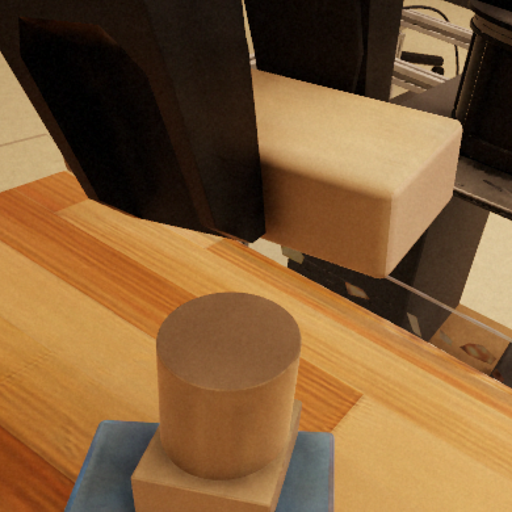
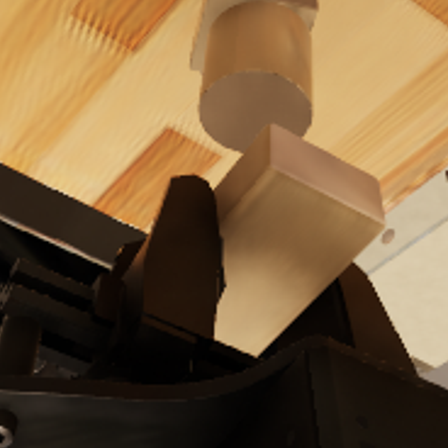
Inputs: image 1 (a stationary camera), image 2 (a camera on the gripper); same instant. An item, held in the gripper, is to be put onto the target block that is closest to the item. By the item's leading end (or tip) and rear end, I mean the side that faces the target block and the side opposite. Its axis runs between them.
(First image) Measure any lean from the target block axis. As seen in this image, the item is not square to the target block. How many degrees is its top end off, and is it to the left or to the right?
7 degrees, to the left

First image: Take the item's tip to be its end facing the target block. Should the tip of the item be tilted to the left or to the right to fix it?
The tip should be tilted to the left.

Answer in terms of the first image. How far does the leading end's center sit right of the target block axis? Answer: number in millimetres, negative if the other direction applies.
3.7

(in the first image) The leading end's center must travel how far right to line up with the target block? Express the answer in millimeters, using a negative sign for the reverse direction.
-3.7

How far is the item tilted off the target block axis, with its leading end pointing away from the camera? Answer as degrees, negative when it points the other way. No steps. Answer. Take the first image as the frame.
-1

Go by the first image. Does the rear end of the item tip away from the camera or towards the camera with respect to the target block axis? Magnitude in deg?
Away, 1°
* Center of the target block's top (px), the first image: (231, 335)
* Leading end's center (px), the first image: (262, 187)
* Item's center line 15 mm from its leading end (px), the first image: (258, 106)
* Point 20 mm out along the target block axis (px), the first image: (236, 259)
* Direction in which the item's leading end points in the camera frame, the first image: [-0.09, 0.82, 0.56]
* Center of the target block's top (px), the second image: (255, 115)
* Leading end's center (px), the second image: (247, 237)
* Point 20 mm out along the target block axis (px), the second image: (252, 172)
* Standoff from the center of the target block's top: 36.5 mm
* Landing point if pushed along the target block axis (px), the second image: (253, 126)
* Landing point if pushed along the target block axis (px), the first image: (249, 337)

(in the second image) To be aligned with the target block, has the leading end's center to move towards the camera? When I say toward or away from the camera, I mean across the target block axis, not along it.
Yes

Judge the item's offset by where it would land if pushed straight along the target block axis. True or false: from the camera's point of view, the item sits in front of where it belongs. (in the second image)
False
